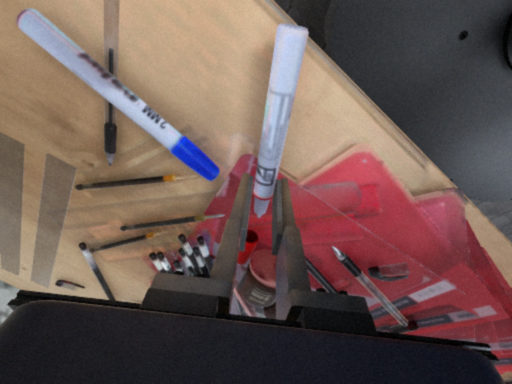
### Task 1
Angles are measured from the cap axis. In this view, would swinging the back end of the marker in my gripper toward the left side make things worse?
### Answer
Yes
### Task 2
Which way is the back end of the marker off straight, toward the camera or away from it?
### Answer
Toward the camera, by 4°.
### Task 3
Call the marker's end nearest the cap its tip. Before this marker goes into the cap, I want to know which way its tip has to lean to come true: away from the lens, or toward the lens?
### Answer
Toward the lens
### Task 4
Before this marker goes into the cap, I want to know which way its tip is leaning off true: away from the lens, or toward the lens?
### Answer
Away from the lens
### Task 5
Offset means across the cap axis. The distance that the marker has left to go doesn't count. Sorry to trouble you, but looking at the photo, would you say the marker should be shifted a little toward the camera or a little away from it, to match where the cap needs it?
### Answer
away
